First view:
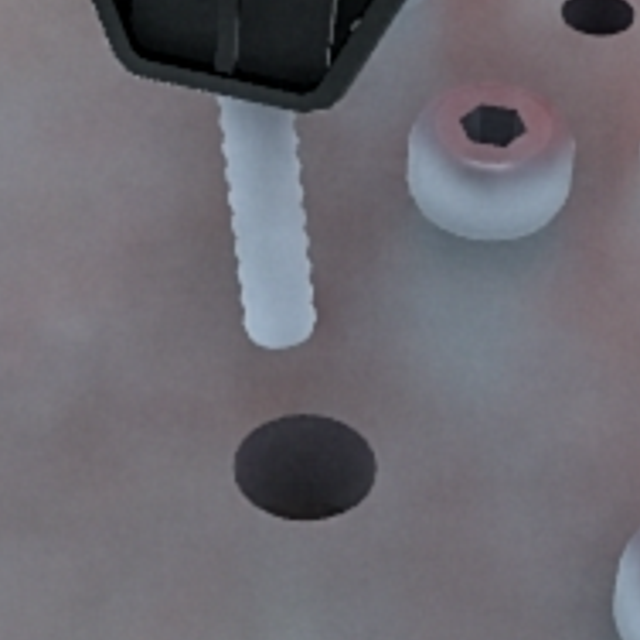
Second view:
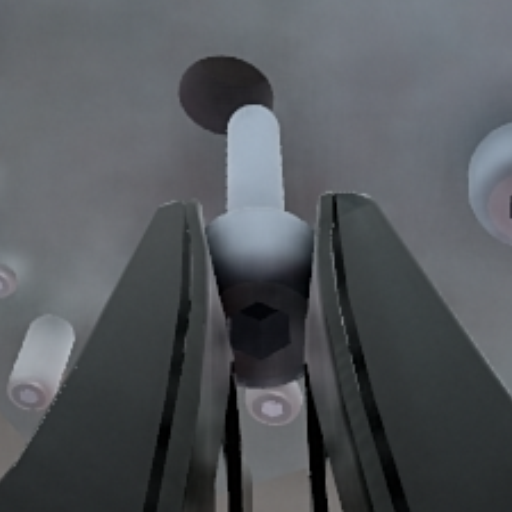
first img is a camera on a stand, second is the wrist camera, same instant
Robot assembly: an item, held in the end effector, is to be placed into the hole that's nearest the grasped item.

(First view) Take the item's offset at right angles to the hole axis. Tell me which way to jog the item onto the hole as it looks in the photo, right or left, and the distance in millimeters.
Right, 2 millimeters
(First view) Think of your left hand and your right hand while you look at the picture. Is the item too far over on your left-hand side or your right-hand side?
It's too far over on the left-hand side.
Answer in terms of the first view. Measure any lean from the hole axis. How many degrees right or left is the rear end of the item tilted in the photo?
5.9° left.
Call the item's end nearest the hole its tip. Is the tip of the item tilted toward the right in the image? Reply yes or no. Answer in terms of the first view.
yes
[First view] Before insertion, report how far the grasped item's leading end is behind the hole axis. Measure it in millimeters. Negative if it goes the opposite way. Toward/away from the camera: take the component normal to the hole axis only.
5
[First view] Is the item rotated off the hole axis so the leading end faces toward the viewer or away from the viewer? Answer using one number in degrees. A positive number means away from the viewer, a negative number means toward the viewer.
-11.1
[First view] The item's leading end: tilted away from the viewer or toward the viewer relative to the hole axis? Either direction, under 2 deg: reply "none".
toward
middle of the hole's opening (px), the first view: (304, 466)
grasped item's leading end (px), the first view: (280, 330)
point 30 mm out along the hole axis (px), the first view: (311, 129)
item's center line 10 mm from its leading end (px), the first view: (266, 202)
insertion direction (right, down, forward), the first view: [0.01, 0.69, 0.72]
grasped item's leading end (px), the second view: (253, 124)
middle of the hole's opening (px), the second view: (225, 96)
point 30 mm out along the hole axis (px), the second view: (168, 307)
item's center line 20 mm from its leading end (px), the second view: (256, 242)
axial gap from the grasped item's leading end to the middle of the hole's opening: 8 mm
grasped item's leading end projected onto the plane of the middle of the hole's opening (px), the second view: (264, 74)
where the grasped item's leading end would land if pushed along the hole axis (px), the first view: (280, 416)
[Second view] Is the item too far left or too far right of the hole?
right
